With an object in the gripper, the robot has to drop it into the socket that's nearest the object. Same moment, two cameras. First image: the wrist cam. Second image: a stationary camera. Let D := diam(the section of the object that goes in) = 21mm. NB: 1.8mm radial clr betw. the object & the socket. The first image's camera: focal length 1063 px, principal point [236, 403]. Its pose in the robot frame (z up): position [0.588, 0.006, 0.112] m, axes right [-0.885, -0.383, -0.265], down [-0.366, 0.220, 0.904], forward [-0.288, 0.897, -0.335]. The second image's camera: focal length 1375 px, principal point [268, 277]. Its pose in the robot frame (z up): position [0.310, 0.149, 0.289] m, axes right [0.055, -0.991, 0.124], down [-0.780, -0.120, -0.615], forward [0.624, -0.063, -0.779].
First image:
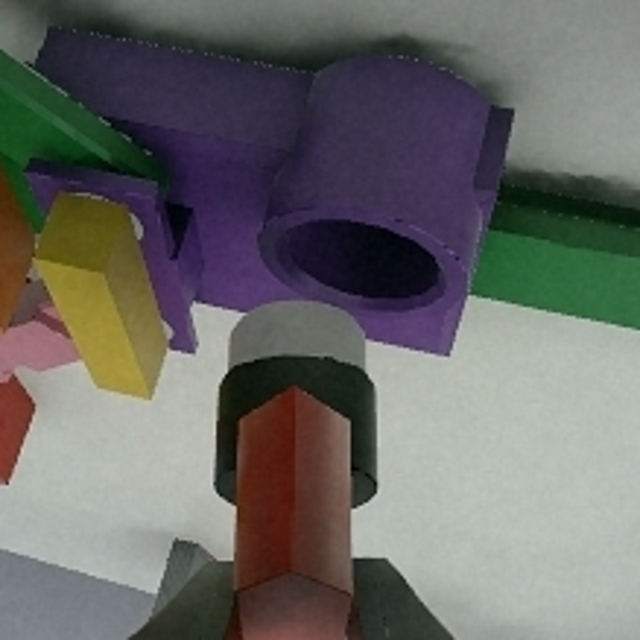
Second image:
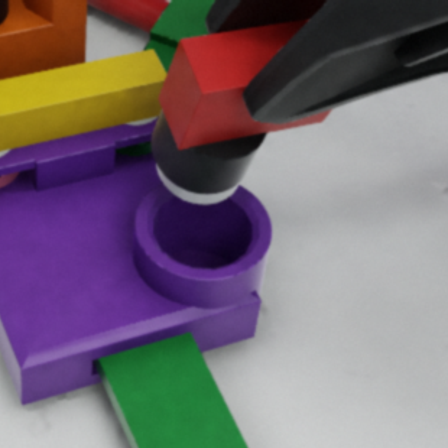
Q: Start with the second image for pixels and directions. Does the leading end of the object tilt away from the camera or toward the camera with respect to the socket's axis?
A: away
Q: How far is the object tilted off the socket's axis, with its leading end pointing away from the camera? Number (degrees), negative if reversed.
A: 10
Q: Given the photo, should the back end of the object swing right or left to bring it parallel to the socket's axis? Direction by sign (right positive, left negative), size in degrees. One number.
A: -10
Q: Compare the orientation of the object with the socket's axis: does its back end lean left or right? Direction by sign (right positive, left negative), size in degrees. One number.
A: 10
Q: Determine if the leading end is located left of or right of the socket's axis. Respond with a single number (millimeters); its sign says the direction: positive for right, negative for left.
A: -3
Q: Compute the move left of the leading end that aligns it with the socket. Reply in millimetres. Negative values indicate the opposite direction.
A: -3
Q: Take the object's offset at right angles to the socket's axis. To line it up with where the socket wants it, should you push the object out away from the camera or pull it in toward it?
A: Pull in
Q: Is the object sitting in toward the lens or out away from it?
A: out
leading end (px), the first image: [297, 330]
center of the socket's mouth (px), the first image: [360, 268]
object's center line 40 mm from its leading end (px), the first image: [294, 581]
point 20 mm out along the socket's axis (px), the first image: [330, 382]
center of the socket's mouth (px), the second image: [203, 225]
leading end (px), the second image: [197, 170]
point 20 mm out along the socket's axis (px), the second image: [210, 170]
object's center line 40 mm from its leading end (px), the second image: [239, 77]
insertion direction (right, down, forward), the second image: [-0.12, 0.61, 0.78]
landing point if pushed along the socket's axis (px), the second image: [192, 204]
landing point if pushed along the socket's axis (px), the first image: [317, 259]
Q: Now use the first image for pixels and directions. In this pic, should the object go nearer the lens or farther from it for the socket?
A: Nearer
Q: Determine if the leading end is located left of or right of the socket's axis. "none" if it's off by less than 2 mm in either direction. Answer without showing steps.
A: left
